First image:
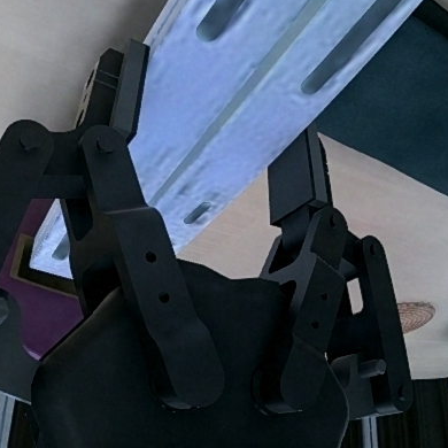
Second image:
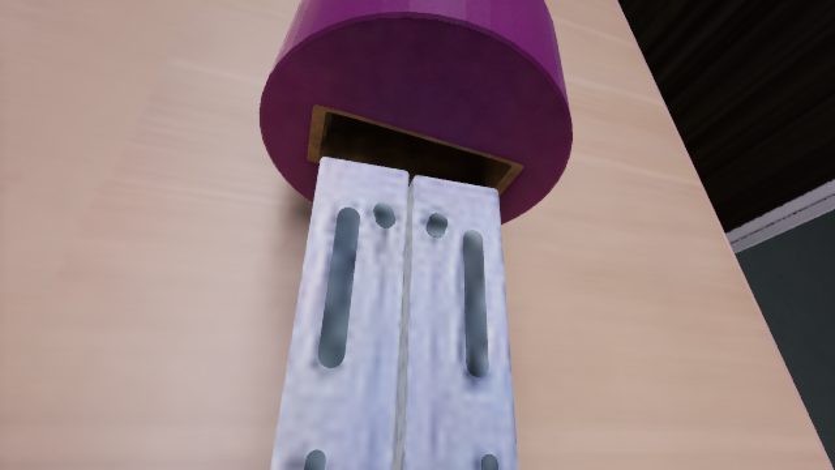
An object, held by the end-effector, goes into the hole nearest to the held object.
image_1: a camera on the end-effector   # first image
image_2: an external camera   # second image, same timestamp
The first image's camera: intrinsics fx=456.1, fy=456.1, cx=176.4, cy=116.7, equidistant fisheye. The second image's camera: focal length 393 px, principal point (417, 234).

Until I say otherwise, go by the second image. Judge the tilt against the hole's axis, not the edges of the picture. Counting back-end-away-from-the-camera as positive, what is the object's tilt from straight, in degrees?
5.0 degrees

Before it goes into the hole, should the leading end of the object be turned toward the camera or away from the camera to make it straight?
away

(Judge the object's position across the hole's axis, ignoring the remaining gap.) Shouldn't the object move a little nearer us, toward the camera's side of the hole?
Yes

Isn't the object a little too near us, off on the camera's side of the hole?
No

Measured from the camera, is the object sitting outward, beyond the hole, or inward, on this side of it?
Outward

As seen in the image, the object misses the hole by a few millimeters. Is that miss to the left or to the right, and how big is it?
To the left, 1 mm

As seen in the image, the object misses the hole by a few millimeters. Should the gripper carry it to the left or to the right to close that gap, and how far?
To the right, 1 mm

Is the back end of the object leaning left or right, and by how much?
Right, 3.3°

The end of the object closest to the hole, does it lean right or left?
It leans left.
